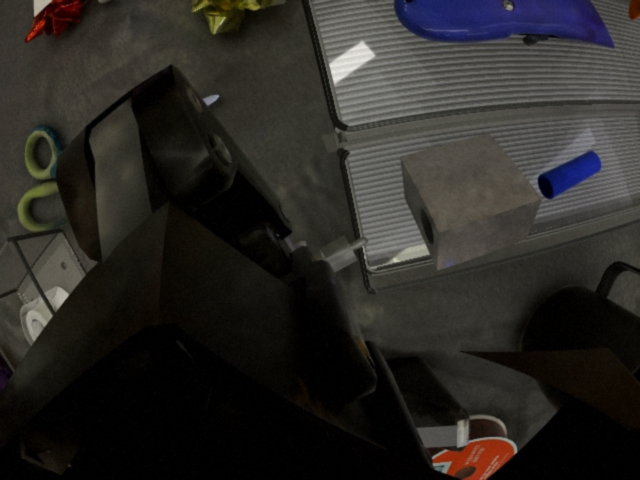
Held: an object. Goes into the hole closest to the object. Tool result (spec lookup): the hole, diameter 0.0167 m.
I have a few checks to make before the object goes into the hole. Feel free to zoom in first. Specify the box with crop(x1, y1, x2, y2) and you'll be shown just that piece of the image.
crop(280, 140, 460, 320)
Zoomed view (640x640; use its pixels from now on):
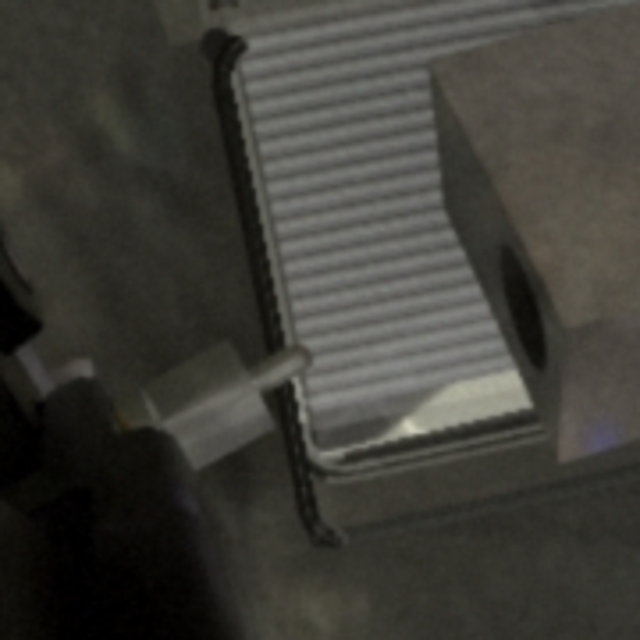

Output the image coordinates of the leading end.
(311, 351)

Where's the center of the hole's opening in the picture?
(522, 308)

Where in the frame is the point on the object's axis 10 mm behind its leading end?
(239, 390)

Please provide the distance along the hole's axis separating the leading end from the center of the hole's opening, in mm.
27.6

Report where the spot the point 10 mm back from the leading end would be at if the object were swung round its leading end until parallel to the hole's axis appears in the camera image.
(233, 375)

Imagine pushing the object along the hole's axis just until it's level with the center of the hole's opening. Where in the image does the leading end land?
(521, 287)

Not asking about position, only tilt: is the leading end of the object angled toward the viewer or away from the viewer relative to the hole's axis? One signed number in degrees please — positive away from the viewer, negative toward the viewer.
+4

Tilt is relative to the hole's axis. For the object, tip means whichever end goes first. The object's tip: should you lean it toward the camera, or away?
toward

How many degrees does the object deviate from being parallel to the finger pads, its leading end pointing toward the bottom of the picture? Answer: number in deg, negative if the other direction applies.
+1

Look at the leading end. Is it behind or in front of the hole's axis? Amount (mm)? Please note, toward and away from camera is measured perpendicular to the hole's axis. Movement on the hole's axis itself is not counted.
3.0 mm in front

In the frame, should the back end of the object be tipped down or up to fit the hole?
up

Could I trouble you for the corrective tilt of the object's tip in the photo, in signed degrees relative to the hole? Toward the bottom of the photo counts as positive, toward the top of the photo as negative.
+12°
